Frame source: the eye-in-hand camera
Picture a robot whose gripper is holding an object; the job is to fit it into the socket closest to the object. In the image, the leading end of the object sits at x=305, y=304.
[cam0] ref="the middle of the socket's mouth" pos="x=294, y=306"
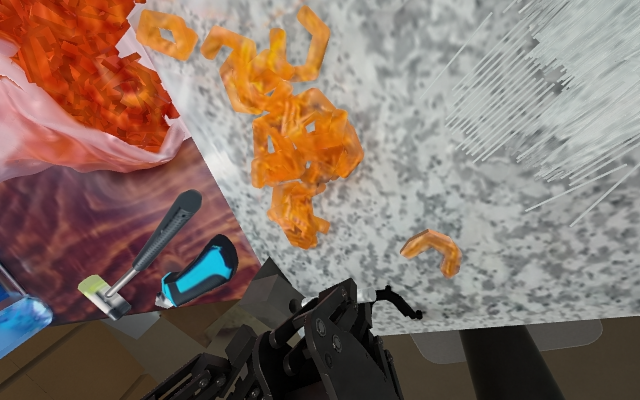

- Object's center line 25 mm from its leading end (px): x=333, y=300
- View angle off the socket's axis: 42°
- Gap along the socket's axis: 5.1 mm
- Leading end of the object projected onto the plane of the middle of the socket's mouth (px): x=300, y=305
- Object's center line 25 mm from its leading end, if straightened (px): x=332, y=300
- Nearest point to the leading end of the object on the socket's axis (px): x=299, y=305

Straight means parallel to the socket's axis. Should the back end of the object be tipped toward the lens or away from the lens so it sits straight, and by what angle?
Toward the lens, 2°

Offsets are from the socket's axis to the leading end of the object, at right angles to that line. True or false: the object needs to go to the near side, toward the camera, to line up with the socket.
True

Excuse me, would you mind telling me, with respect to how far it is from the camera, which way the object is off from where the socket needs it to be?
Too far from the camera
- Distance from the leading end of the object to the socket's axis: 5.9 mm
